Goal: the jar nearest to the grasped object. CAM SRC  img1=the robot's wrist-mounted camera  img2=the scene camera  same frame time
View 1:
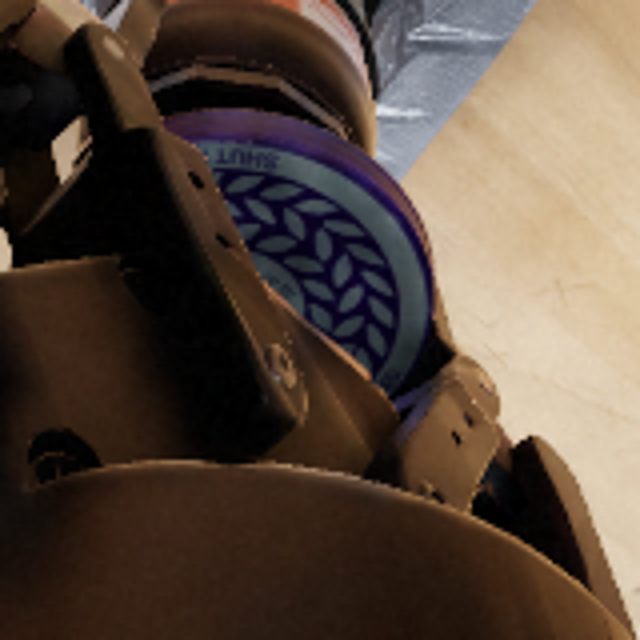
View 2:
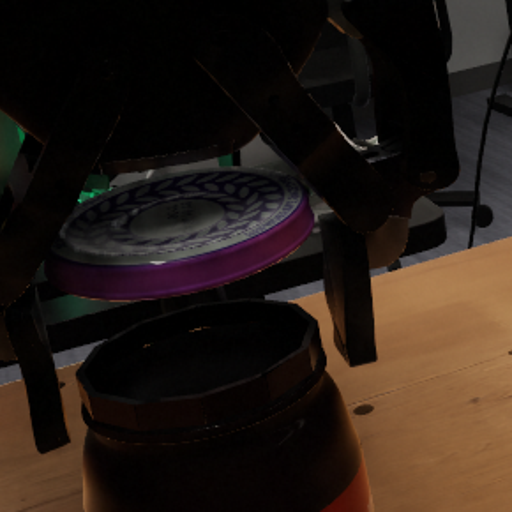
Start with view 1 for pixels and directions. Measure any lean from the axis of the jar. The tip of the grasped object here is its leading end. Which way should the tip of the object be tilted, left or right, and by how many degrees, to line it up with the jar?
Left, 2 degrees
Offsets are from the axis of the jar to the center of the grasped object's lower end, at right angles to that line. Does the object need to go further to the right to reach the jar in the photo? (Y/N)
N
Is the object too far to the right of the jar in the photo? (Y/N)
Y
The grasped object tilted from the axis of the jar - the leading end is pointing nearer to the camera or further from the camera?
Nearer
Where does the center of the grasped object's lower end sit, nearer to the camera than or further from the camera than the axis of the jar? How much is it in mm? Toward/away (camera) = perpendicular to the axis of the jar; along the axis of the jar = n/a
Nearer, 3.0 mm
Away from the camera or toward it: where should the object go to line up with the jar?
Away from it
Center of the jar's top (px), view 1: (217, 217)
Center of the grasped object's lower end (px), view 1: (236, 281)
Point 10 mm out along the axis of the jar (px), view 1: (214, 244)
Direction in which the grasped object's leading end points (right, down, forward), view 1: [0.07, -0.45, 0.89]
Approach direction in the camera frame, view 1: [0.03, -0.41, 0.91]
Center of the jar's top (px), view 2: (198, 346)
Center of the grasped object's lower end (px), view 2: (181, 241)
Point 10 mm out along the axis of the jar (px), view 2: (190, 309)
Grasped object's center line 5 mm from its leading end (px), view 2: (177, 223)
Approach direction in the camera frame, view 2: [0.16, 0.96, 0.22]
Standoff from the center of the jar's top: 25.7 mm
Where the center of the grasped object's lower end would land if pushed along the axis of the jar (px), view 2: (201, 337)
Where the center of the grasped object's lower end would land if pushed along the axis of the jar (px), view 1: (241, 207)
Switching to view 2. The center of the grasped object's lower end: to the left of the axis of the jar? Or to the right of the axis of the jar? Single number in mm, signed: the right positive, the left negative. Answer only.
1.2
